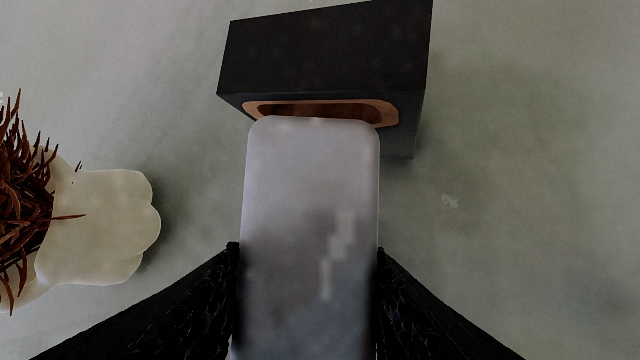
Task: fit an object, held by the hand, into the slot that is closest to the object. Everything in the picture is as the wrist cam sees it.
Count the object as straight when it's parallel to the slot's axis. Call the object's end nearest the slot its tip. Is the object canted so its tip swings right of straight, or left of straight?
Left
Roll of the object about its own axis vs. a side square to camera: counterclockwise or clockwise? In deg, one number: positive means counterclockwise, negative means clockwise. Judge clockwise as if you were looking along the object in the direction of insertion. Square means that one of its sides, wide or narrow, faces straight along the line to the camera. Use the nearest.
1
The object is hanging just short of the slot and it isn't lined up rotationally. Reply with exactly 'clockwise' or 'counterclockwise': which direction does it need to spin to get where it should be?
counterclockwise
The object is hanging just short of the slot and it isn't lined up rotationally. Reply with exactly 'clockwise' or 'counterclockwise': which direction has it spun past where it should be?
clockwise
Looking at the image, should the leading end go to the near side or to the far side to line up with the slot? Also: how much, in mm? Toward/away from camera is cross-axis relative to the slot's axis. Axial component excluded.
far side, 5 mm
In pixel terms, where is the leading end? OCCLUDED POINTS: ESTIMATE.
(315, 120)
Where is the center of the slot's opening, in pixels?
(317, 115)
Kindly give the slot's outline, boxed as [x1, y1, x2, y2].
[257, 103, 382, 125]
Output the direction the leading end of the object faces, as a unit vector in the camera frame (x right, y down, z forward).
[0.05, -0.99, 0.12]
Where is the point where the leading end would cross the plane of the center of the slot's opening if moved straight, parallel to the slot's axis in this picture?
(316, 110)
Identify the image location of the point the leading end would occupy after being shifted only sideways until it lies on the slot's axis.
(316, 125)
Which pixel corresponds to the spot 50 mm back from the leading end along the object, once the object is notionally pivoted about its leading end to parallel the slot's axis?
(297, 248)
